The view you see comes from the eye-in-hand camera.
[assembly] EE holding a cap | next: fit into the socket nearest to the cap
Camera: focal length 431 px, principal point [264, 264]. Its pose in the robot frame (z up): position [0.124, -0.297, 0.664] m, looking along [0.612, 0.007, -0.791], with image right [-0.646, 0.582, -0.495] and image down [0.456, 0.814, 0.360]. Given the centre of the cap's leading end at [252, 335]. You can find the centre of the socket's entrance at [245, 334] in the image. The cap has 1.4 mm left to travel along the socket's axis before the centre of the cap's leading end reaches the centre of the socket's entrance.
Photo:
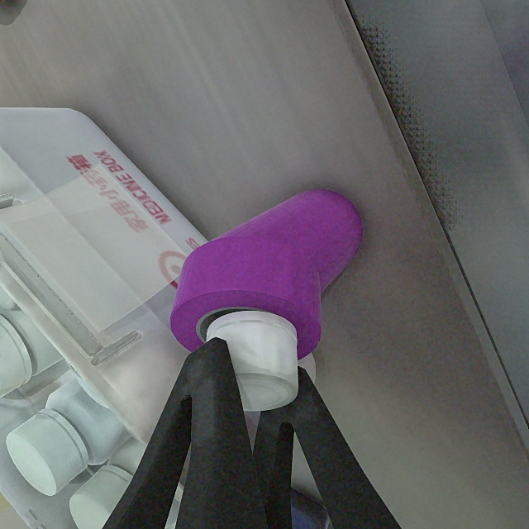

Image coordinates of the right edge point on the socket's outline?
[290, 338]
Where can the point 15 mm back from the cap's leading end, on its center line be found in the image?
[250, 384]
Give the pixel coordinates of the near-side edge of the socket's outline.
[247, 309]
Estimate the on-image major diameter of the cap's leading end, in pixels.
89 px
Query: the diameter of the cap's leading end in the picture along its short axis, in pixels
46 px
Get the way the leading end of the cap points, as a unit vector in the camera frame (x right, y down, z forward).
[0.00, -0.77, 0.64]
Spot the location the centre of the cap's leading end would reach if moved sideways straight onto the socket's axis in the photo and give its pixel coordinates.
[244, 338]
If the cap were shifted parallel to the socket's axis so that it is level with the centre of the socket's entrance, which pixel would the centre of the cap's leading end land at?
[252, 331]
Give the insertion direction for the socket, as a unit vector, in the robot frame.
[0.00, -0.58, -0.81]
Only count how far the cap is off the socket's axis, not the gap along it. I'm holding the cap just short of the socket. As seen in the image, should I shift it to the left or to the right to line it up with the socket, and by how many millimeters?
To the left, 2 mm
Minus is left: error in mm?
2 mm
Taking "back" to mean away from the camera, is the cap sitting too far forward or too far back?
too far forward
